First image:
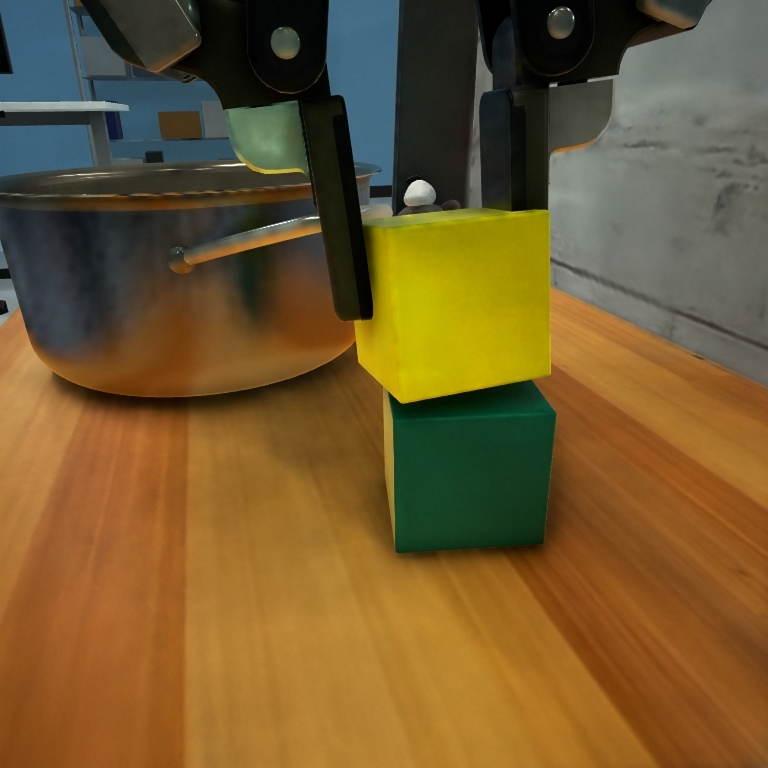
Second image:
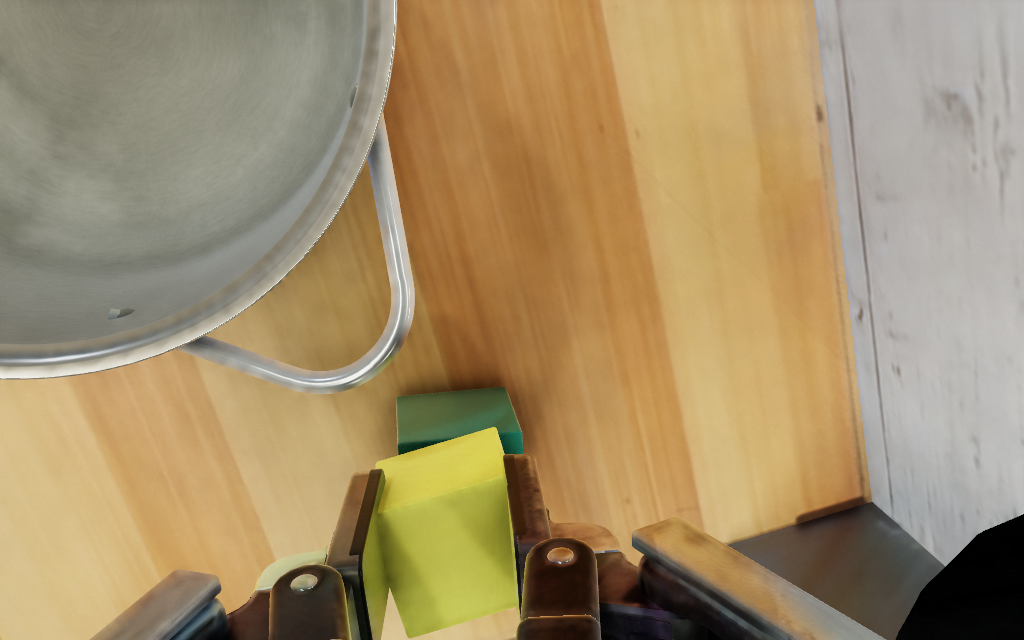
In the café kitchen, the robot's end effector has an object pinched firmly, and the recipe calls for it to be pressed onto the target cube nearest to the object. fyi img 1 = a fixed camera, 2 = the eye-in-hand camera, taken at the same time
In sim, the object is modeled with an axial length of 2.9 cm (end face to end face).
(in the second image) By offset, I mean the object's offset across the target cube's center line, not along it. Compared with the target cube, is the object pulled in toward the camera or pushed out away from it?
Pulled in
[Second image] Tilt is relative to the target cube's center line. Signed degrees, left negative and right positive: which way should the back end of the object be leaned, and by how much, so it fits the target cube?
+3.0°
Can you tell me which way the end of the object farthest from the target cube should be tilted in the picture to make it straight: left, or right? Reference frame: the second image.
Right
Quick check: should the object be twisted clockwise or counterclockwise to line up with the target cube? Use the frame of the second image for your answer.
clockwise
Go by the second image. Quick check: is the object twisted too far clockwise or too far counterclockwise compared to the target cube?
counterclockwise
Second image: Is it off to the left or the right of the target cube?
left
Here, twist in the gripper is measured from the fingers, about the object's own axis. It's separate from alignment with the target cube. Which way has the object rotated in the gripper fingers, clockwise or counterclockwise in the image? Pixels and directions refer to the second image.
Counterclockwise
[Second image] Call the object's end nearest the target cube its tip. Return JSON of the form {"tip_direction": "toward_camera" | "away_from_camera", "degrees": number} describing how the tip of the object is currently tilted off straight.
{"tip_direction": "away_from_camera", "degrees": 5.6}
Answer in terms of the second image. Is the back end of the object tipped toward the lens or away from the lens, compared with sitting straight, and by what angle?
Toward the lens, 5.6°
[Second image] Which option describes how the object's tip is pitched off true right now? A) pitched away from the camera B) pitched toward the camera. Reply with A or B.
A
